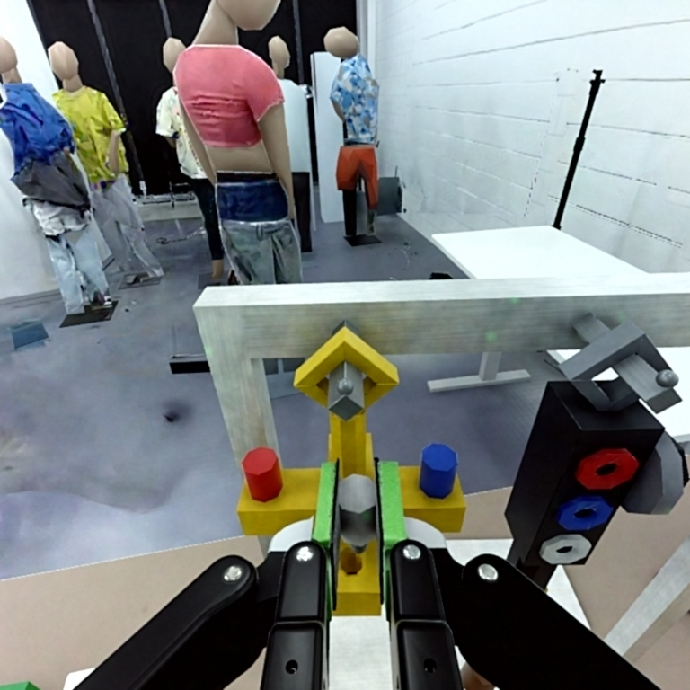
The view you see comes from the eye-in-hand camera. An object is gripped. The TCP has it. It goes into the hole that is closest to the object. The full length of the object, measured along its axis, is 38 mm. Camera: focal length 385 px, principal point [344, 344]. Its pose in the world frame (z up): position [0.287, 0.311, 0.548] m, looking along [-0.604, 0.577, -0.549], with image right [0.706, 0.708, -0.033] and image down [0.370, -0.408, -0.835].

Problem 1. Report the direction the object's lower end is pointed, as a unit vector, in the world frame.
[0.02, -0.01, -1.00]
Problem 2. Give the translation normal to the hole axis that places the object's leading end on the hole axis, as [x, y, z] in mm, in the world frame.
[-0.4, -4.3, 0.0]
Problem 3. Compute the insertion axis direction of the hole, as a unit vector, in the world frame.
[0.00, 0.00, -1.00]
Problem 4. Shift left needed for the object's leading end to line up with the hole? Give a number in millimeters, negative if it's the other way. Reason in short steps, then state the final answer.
Lower end at [359, 550], hole at [351, 561]
Gap along the axis ≈ 3.3 mm
Pushed straight in, it lands at [359, 554]
Its miss has a component of 7.9 px right
Scale that way ≈ 2.39 px/mm
Offset = 7.9 / 2.39 = 3.3 mm
Answer: +3.3
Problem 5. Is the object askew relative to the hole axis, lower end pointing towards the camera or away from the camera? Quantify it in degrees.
towards, 1°
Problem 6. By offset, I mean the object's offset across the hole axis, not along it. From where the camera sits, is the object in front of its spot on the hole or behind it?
behind
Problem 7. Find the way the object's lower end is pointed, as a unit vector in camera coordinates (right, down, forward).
[0.04, 0.84, 0.53]
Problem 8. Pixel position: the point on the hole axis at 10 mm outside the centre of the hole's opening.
[350, 548]
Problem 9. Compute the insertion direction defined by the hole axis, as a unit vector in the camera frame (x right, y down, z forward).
[0.03, 0.84, 0.55]
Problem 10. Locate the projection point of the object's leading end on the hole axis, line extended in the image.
[351, 557]
